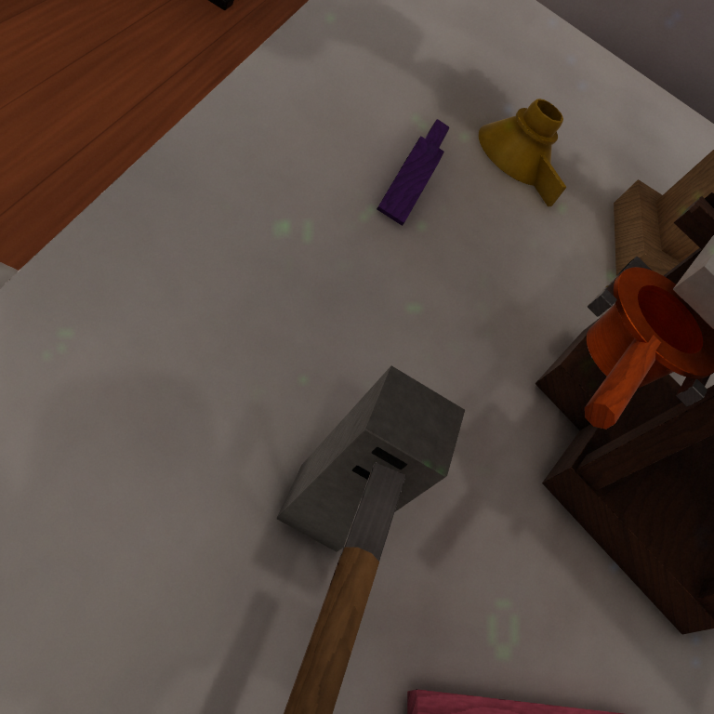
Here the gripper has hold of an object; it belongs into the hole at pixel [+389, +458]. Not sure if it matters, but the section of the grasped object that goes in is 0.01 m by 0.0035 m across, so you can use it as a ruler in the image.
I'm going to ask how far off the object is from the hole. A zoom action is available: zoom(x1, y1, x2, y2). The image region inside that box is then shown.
zoom(270, 370, 470, 570)
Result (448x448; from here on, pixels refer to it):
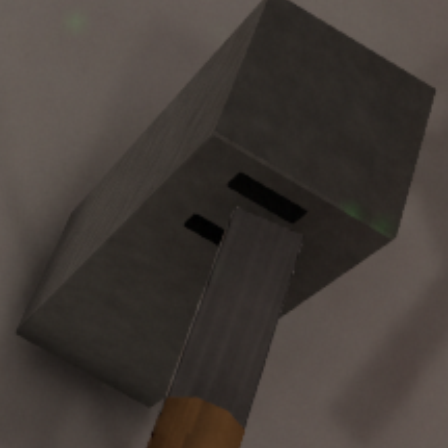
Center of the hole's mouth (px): (266, 198)
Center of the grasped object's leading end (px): (267, 225)
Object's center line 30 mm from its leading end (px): (197, 433)
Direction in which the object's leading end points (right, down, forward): [0.31, -0.69, 0.65]
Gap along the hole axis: 7.9 mm
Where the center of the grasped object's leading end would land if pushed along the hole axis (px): (283, 179)
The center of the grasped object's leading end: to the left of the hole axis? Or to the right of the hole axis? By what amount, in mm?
Right, 1.3 mm
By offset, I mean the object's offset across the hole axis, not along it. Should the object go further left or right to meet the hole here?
left
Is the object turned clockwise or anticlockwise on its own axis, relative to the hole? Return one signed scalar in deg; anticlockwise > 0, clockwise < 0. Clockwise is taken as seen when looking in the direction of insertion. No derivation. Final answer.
12
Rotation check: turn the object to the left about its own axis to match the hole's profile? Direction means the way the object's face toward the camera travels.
No
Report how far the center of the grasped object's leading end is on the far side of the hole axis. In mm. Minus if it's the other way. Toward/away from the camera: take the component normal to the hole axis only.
-6.0
